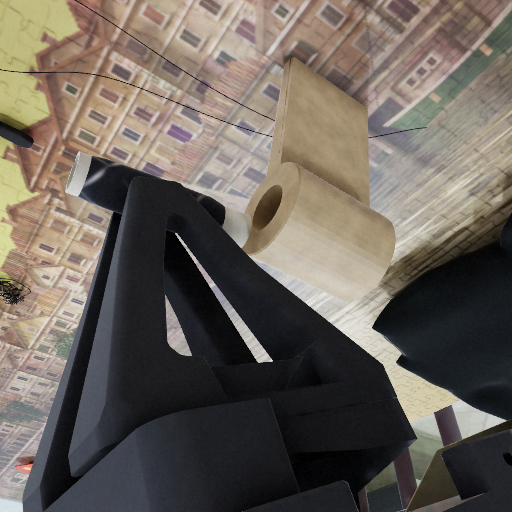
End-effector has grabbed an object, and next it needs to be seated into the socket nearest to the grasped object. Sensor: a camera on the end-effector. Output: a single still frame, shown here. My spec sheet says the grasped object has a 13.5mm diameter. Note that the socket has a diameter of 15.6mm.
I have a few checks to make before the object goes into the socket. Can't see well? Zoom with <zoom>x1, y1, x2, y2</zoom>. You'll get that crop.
<zoom>30, 90, 320, 380</zoom>
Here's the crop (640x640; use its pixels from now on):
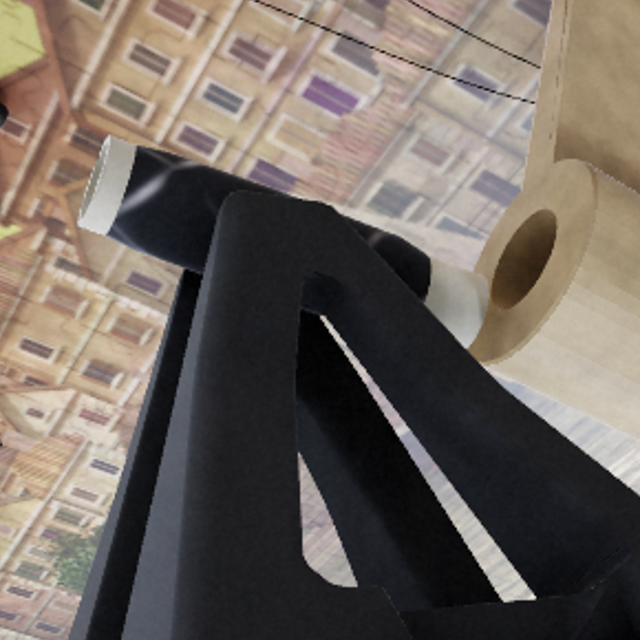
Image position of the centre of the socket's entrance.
[523, 259]
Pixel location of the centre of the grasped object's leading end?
[467, 314]
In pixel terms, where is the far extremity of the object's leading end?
[453, 305]
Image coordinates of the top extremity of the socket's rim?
[549, 208]
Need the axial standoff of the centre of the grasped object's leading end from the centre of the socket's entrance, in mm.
2.9 mm
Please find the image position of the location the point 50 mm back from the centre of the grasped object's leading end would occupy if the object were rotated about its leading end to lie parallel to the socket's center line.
[128, 144]
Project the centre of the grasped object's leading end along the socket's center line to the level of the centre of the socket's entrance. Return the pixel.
[484, 322]
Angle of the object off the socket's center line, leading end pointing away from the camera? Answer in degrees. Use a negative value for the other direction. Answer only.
2
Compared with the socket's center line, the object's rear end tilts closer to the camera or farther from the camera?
Closer
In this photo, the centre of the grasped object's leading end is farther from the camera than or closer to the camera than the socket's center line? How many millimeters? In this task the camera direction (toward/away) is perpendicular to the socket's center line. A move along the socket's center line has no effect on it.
Farther, 1.9 mm
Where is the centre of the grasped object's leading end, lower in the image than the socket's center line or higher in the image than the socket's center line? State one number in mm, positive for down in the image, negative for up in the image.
10.3
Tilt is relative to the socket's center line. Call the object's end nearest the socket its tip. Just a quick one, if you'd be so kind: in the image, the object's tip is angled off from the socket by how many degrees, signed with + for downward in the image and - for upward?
-6°
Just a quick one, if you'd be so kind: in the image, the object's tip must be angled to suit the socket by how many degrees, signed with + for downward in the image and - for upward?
+6°
